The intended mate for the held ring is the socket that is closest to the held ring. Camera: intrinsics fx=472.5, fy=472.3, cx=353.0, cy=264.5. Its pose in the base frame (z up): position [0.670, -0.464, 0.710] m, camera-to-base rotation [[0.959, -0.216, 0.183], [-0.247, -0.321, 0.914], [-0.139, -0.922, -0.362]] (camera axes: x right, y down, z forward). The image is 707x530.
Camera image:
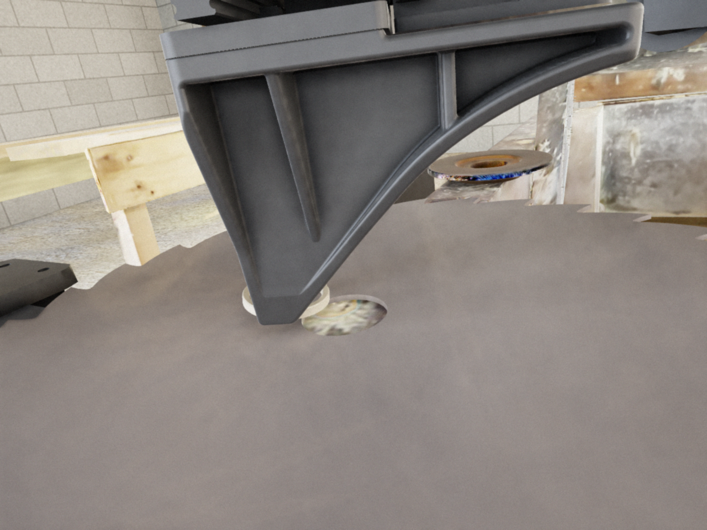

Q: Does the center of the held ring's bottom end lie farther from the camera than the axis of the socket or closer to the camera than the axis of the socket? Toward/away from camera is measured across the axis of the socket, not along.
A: farther

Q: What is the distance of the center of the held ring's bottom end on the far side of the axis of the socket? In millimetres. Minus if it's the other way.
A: 5.8

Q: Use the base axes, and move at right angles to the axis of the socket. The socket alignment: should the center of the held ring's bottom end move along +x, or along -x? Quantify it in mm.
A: 18.3 mm +x

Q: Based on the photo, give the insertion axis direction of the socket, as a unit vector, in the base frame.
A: [0.00, 0.00, -1.00]

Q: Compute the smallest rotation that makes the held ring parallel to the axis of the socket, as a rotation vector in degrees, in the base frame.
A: [-4, -8, 0]

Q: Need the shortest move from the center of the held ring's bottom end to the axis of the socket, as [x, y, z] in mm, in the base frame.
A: [18.3, -7.6, 0.0]

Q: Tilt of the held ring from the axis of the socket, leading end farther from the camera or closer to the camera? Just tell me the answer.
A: farther

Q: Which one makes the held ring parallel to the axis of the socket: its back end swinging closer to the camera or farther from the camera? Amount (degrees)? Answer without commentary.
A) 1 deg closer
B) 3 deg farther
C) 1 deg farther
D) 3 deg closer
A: B

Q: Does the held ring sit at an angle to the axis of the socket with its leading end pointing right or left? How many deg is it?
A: 9 deg left

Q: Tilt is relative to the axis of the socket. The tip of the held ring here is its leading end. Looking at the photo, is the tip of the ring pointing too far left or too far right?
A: It's pointing too far left.

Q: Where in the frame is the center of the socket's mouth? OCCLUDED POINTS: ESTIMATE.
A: (344, 313)

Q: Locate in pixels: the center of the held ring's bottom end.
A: (286, 299)

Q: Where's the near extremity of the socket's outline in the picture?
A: (350, 334)

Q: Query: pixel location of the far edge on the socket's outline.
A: (338, 296)

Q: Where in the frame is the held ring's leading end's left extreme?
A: (242, 301)

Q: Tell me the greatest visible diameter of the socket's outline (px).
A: 86

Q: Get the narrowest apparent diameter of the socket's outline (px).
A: 40

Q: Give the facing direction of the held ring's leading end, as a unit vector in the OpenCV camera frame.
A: [-0.02, 0.92, 0.39]

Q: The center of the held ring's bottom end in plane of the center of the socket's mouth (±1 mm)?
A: no

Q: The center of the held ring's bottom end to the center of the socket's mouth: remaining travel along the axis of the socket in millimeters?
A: 7.1 mm

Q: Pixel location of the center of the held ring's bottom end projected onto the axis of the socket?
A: (341, 295)

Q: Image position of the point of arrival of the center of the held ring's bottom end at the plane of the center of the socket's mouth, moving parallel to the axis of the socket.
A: (290, 316)
